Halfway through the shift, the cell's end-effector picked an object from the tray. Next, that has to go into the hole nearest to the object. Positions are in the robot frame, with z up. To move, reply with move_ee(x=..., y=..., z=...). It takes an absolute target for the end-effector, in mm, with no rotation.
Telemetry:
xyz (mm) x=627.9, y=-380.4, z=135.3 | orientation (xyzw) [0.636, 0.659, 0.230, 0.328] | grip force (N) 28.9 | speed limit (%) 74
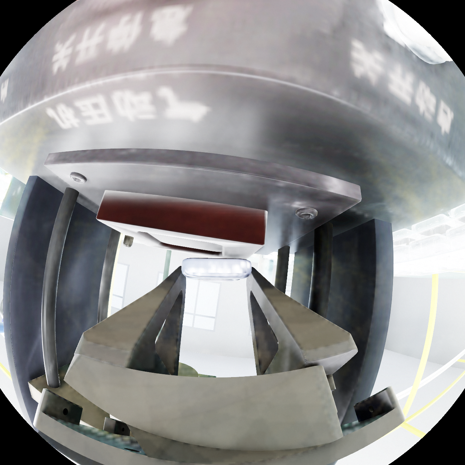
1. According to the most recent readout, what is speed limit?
74%
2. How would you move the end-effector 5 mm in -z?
move_ee(x=627.9, y=-380.4, z=130.3)
